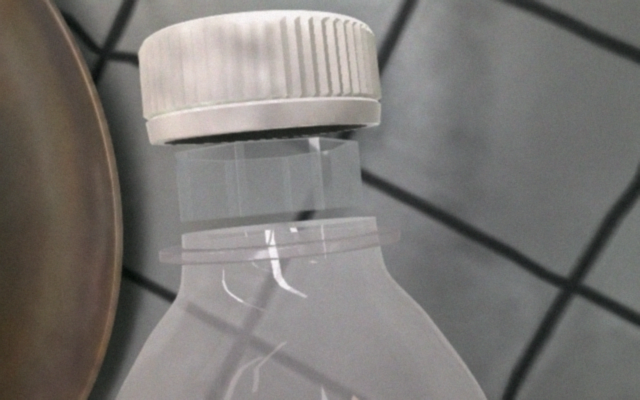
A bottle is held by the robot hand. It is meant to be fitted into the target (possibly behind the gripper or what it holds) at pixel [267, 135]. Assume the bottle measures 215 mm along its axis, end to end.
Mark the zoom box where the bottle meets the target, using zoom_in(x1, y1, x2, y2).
zoom_in(110, 30, 480, 400)
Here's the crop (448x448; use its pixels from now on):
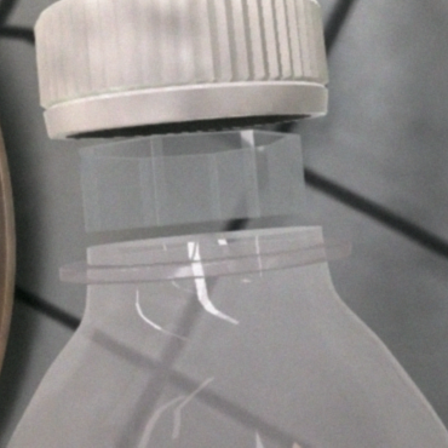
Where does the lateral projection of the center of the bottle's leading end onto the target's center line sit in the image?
[192, 145]
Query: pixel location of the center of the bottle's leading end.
[187, 146]
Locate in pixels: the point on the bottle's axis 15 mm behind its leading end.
[199, 283]
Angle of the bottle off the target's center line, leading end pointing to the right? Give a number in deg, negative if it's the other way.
1
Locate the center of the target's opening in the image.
[190, 127]
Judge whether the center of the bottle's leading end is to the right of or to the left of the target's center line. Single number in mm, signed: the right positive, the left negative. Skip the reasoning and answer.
0
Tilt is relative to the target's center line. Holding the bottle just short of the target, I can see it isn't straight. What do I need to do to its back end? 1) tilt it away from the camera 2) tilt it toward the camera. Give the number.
1
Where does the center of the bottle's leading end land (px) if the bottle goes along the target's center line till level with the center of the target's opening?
[186, 128]
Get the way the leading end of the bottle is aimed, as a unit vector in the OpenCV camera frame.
[-0.09, -1.00, 0.01]
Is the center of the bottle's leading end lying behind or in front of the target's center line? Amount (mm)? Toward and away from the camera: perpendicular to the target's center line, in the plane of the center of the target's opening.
Unclear from this view: probably between 3 mm in front and 9 mm behind. I'd look again from closer, or from another side.
